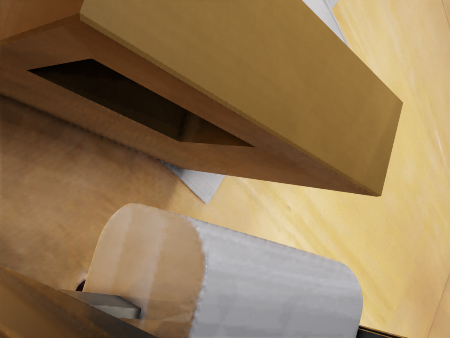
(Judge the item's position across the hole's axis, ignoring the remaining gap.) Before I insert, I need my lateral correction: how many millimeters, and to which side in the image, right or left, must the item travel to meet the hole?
25.9 mm, left
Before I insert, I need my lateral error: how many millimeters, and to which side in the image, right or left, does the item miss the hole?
25.9 mm, right
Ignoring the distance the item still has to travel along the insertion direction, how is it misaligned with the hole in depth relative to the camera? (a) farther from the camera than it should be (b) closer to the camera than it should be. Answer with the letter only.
b
